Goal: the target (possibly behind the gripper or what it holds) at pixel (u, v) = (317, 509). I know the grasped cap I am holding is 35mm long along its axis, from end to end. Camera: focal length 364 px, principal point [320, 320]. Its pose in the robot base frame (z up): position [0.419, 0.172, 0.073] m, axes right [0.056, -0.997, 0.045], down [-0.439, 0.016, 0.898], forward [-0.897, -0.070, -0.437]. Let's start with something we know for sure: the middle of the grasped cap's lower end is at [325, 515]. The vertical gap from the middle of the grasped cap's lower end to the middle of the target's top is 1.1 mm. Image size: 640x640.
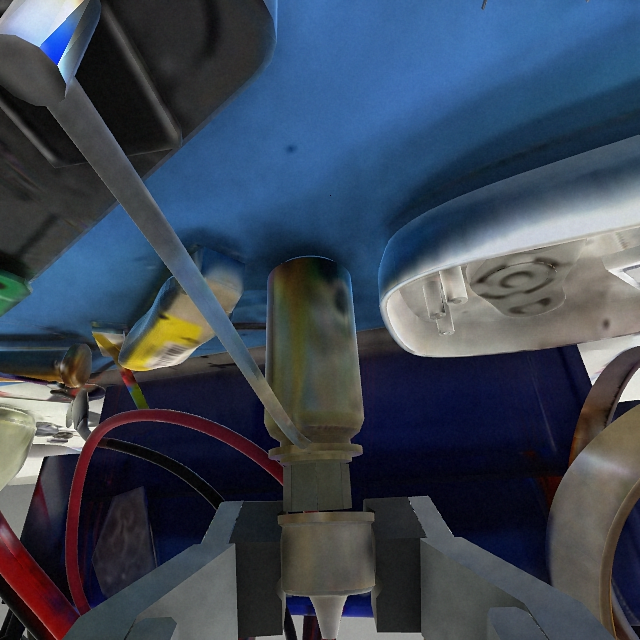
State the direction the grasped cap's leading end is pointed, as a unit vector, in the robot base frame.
[-0.09, -0.02, -1.00]
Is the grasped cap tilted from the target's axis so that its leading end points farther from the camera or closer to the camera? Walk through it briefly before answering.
Leading end at [325, 515]
10 mm back along its center line: [327, 574]
If it were straight, that would be at [328, 573]
The difference has a component of 0.9 px closer to the camera
At about 1.0 px/mm, that's 0.9 / 1.0 = 0.9 mm
Its rear end leans asin(0.9 / 10) = 5° that way, so its leading end points farther from the camera
So: Farther
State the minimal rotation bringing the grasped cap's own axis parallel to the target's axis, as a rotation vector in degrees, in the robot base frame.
[1, -5, 0]
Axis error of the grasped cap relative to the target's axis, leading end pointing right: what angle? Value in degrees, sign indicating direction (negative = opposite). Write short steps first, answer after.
Leading end at [325, 515]
10 mm back along its center line: [327, 574]
If it were straight, that would be at [328, 573]
The difference has a component of 0.9 px left
At about 5.22 px/mm, that's 0.9 / 5.22 = 0.2 mm
Its rear end leans asin(0.2 / 10) = 1° that way, so its leading end points right
So: 1
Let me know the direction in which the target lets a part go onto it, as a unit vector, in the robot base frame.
[0.00, 0.00, -1.00]
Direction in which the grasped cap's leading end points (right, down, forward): [-0.03, -0.86, 0.52]
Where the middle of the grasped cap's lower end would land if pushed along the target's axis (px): [325, 508]
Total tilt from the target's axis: 5°
